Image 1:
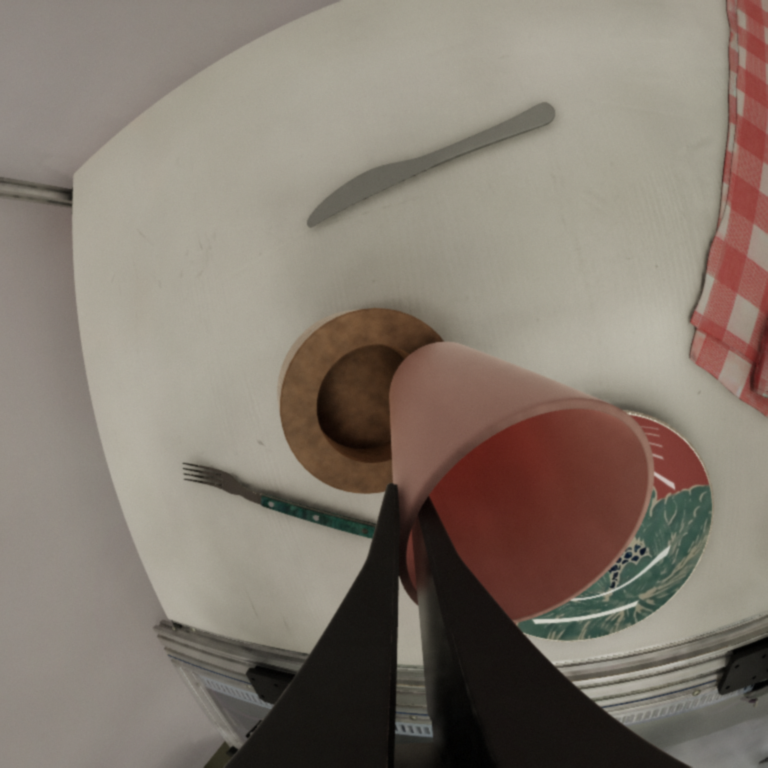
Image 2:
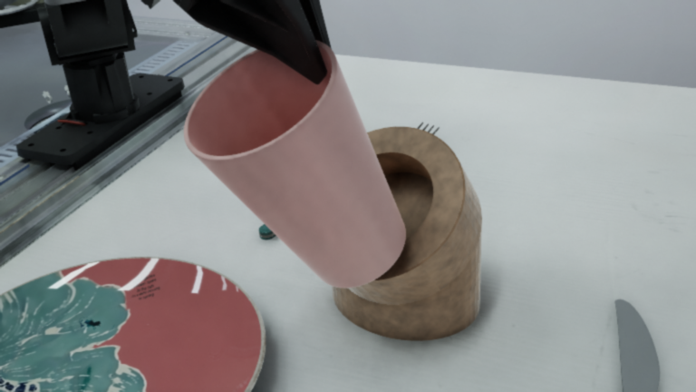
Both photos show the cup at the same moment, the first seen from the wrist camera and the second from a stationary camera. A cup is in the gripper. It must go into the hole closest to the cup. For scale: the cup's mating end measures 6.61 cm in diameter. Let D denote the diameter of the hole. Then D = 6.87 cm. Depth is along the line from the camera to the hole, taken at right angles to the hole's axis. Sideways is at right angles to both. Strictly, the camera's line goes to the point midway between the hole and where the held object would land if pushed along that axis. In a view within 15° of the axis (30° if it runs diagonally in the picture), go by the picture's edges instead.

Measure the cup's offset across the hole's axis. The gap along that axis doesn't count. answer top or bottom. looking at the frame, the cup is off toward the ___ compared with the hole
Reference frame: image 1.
top
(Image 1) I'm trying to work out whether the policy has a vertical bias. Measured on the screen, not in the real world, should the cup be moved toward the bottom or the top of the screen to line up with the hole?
Bottom
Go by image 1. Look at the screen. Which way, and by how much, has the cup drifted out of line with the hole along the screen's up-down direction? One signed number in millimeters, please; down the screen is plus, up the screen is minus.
-23.6 mm
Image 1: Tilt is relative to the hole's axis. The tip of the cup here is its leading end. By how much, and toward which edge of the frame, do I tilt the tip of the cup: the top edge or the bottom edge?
13° toward the bottom edge
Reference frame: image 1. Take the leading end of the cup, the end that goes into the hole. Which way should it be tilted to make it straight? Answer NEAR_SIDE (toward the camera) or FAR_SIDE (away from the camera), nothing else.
NEAR_SIDE
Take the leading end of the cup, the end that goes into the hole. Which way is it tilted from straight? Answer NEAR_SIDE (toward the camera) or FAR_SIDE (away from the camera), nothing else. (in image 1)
FAR_SIDE
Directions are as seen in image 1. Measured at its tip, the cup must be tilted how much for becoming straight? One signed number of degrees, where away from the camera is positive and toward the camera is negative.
-5°
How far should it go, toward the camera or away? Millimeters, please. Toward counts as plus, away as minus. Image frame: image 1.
+28.1 mm
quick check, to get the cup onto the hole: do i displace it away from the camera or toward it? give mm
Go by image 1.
toward the camera, 28.1 mm
